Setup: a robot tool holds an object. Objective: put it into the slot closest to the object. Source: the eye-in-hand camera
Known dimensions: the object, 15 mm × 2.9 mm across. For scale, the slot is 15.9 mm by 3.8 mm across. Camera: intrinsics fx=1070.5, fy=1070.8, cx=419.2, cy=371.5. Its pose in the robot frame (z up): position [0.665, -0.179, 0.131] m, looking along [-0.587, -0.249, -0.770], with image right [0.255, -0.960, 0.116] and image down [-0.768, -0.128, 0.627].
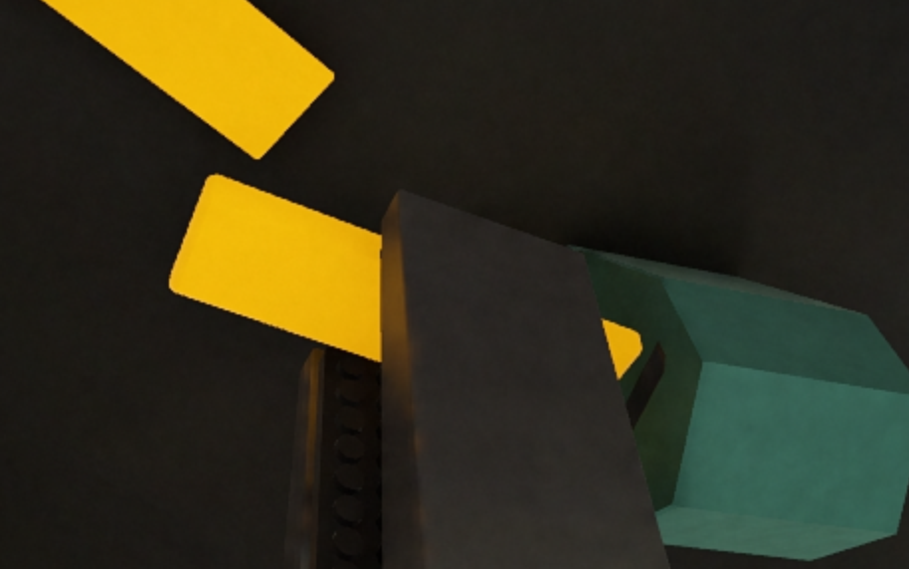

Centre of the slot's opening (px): (633, 409)
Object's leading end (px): (610, 386)
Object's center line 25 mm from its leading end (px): (415, 316)
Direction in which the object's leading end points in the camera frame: [0.91, 0.31, 0.28]
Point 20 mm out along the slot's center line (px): (473, 385)
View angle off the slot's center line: 63°
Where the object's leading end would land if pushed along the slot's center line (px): (637, 390)
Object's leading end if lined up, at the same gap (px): (606, 405)
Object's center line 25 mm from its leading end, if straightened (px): (404, 354)
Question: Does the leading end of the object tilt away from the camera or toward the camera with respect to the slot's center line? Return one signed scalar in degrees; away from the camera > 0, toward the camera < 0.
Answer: 1
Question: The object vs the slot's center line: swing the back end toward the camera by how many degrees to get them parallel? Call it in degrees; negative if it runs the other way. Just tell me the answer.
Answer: -1
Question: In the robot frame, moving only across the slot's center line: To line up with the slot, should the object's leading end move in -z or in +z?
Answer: +z
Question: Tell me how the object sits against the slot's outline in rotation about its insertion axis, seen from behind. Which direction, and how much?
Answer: Clockwise, 7 degrees
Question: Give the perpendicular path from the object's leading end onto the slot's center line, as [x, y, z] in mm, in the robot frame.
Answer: [-1.9, 0.0, 1.2]
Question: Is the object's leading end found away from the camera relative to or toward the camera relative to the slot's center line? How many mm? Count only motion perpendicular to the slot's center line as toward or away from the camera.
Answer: Toward, 0.2 mm
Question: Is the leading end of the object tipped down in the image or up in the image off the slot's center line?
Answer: Down
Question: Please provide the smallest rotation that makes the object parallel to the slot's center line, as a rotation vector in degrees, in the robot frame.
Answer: [5, 0, 9]
